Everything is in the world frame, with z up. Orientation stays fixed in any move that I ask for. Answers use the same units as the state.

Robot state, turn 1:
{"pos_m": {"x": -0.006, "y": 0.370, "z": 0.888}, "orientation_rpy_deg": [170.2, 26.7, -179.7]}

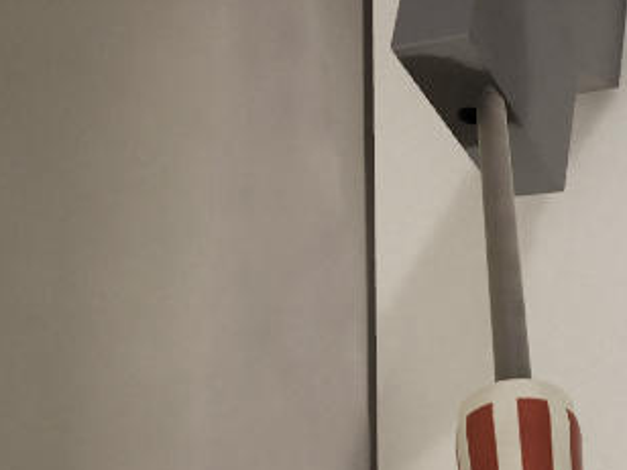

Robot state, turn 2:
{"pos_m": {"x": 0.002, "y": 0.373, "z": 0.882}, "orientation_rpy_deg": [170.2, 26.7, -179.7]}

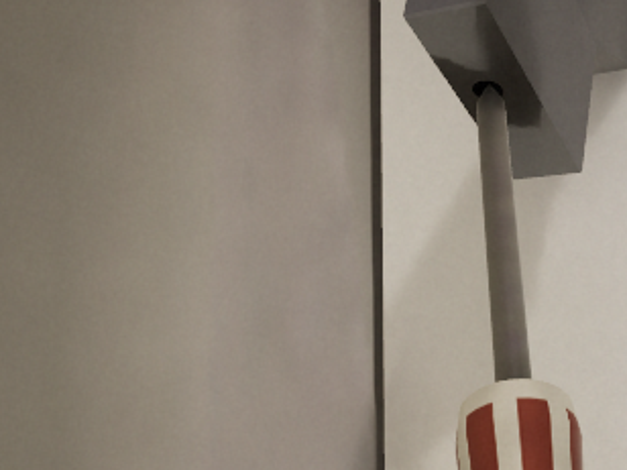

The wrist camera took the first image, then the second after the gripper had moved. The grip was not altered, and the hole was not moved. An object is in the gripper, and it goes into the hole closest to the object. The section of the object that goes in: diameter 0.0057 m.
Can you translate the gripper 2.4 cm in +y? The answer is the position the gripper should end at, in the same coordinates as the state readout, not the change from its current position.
{"x": 0.002, "y": 0.397, "z": 0.882}
